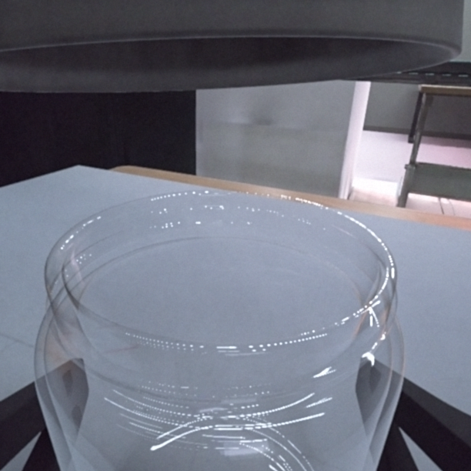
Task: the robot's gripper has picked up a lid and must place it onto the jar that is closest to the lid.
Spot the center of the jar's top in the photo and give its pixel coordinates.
(226, 237)

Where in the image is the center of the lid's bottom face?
(199, 78)

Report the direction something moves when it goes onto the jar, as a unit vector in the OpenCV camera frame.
[-0.04, 0.90, 0.44]

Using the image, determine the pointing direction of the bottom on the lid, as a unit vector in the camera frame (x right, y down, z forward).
[0.05, 0.93, 0.35]

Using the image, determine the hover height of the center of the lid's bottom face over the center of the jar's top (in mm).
32.3

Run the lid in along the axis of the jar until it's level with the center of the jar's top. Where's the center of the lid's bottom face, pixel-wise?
(202, 237)

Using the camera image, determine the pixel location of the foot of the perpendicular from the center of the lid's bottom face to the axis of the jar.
(228, 79)

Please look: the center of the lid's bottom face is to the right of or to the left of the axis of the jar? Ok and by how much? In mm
5.4 mm left

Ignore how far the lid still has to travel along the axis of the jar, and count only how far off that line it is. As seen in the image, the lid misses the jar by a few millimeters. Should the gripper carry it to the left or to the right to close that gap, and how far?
To the right, 5.4 mm

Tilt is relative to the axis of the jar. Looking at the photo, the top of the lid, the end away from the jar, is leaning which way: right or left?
left

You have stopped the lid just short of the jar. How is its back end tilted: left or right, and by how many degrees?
Left, 4.3°

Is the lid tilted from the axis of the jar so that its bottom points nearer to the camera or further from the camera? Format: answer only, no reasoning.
nearer

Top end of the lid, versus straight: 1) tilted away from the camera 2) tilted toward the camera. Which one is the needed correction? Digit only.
2
